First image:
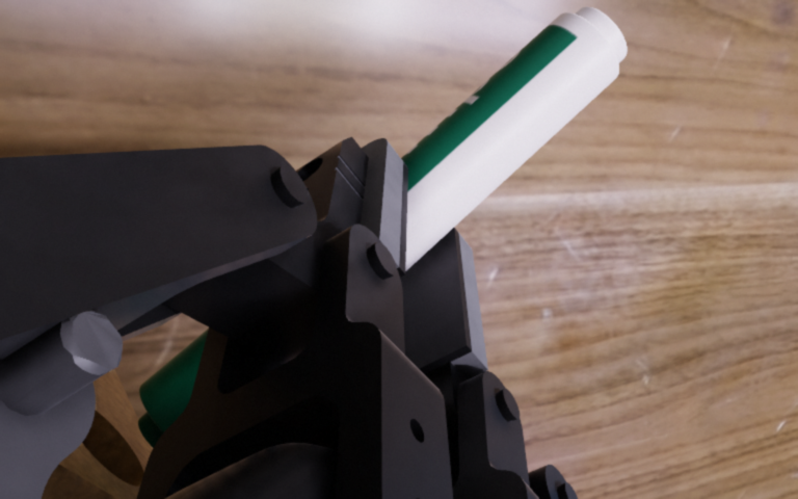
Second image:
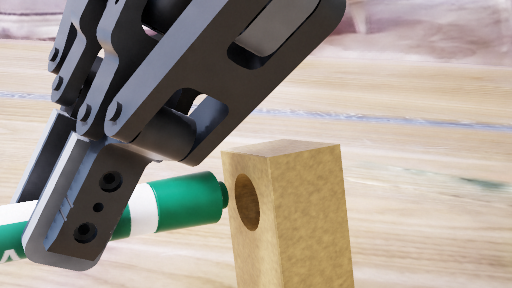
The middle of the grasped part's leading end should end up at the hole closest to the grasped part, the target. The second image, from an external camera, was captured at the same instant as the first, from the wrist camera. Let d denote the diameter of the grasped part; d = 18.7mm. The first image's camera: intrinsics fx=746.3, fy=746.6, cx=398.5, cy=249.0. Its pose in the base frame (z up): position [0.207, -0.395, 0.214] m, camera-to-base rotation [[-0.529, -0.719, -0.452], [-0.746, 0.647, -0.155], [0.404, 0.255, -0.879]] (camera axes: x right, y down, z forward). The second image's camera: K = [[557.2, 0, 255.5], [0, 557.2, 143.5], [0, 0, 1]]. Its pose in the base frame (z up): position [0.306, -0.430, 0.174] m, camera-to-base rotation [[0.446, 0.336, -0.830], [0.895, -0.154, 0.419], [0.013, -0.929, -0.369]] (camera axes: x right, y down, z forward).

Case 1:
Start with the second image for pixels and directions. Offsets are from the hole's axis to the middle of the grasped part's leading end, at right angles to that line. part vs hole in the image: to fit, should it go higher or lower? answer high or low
low

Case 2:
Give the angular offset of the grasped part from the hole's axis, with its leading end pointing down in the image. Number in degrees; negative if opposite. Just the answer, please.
1

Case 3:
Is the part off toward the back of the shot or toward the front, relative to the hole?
Toward the back

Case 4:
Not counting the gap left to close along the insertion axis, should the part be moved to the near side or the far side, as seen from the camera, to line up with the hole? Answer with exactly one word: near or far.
near

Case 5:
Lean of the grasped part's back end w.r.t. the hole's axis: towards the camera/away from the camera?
towards

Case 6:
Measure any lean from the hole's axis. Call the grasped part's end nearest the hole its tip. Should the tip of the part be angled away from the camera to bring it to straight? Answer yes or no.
no

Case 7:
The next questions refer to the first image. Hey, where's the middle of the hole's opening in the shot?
[105, 441]

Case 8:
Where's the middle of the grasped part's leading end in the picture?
[156, 439]

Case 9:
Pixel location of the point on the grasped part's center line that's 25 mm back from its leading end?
[258, 346]

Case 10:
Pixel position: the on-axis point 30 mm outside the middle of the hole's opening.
[234, 332]

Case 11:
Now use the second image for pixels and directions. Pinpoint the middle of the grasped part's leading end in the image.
[222, 194]

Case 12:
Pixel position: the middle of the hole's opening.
[246, 202]

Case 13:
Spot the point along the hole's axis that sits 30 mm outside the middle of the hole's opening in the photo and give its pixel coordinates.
[164, 220]

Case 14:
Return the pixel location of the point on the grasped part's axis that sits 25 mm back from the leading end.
[155, 206]

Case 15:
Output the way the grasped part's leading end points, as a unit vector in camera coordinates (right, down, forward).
[0.86, -0.12, 0.49]

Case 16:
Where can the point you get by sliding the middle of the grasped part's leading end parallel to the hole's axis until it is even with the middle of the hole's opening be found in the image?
[240, 191]

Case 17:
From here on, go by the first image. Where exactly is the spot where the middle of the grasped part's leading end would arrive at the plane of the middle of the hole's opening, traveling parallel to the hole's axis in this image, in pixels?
[127, 464]

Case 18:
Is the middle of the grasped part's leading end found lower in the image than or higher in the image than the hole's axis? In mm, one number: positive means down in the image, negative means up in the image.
5.8
